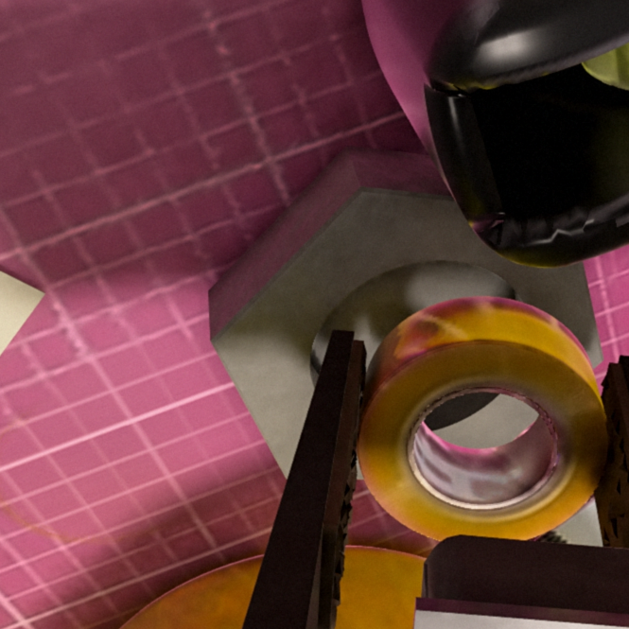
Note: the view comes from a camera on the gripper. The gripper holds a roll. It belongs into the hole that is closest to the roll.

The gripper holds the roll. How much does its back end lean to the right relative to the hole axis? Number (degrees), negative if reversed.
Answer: -11
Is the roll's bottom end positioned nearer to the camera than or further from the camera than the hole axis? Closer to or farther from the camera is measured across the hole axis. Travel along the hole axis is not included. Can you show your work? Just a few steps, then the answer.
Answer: Leading end at [479, 396], hole at [422, 353]
Gap along the axis ≈ 18.1 mm
Pushed straight in, it lands at [455, 336]
Its miss has a component of 3.8 px nearer to the camera
Scale that way ≈ 3.51 px/mm
Offset = 3.8 / 3.51 = 1.1 mm
Answer: Nearer
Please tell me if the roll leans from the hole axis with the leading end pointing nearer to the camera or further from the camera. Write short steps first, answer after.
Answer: Leading end at [479, 396]
10 mm back along its center line: [481, 429]
If it were straight, that would be at [494, 434]
The difference has a component of 7.6 px nearer to the camera
At about 3.69 px/mm, that's 7.6 / 3.69 = 2.1 mm
Its back end leans asin(2.1 / 10) = 12° that way, so its leading end points further from the camera
Answer: Further
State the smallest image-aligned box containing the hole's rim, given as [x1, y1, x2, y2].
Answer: [310, 260, 529, 435]
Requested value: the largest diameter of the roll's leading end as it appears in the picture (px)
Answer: 232 px
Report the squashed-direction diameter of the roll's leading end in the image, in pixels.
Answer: 192 px
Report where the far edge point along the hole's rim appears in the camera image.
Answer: [450, 425]
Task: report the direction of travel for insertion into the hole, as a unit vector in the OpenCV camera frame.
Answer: [-0.23, -0.50, 0.83]
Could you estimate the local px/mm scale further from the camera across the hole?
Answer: 3.5
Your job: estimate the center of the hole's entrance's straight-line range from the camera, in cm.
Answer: 19.4 cm
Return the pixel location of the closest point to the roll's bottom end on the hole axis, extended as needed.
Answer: [443, 414]
